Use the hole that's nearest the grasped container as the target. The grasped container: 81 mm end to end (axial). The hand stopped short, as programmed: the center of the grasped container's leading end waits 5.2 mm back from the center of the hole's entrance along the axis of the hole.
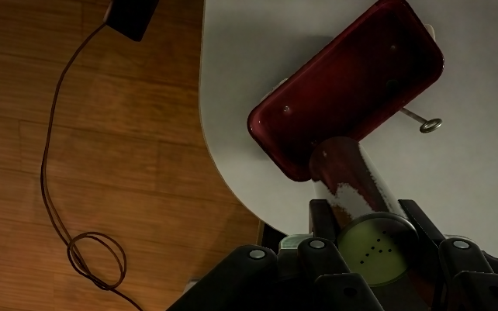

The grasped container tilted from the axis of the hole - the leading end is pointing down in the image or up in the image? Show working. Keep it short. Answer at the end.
Leading end at x=338, y=164
50 mm back along its center line: x=357, y=209
If it were straight, that would be at x=350, y=196
The difference has a component of 13.3 px down in the image
At about 2.27 px/mm, that's 13.3 / 2.27 = 5.9 mm
Its tail end leans asin(5.9 / 50) = 7° that way, so its leading end points up in the image
=> Up
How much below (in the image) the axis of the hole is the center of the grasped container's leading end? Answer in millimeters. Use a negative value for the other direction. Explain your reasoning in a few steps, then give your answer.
Leading end at x=338, y=164, hole at x=343, y=95
Gap along the axis ≈ 5.2 mm
Pushed straight in, it lands at x=337, y=161
Its miss has a component of 65.9 px down in the image
Scale that way ≈ 1.89 px/mm
Offset = 65.9 / 1.89 = 34.9 mm
=> 34.9
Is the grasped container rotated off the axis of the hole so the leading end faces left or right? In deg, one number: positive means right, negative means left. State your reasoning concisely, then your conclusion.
Leading end at x=338, y=164
50 mm back along its center line: x=357, y=209
If it were straight, that would be at x=350, y=196
The difference has a component of 7.9 px right
At about 2.42 px/mm, that's 7.9 / 2.42 = 3.3 mm
Its tail end leans asin(3.3 / 50) = 4° that way, so its leading end points left
=> -4
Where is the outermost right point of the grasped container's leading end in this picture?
x=367, y=163
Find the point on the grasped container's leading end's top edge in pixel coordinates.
x=340, y=135
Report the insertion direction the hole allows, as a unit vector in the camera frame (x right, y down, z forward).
[0.02, -0.32, 0.95]
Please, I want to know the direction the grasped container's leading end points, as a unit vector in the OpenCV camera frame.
[-0.04, -0.42, 0.90]
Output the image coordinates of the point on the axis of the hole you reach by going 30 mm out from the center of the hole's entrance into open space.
x=350, y=102
